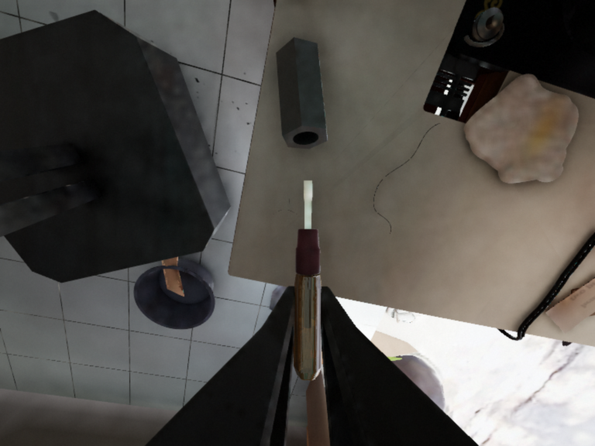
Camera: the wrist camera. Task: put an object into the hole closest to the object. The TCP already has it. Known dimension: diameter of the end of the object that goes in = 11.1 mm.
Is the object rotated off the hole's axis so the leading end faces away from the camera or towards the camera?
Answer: towards

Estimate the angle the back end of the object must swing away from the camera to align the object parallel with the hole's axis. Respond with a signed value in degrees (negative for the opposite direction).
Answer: -7

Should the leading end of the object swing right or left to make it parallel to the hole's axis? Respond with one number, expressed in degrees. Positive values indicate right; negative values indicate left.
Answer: -5

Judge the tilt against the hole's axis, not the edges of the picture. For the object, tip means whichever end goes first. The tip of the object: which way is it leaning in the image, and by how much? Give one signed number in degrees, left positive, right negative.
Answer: -5°

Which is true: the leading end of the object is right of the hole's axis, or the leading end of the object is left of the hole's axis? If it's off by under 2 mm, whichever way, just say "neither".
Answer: neither

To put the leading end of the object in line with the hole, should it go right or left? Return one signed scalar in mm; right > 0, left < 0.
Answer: +1
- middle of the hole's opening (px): (305, 138)
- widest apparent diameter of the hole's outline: 26 px
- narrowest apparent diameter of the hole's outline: 13 px
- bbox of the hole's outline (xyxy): [292, 131, 318, 144]
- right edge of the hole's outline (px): (318, 137)
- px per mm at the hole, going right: 2.1
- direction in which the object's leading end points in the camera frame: [0.00, -1.00, 0.03]
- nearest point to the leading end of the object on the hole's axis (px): (309, 180)
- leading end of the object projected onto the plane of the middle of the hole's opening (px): (304, 138)
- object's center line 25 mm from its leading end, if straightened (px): (312, 235)
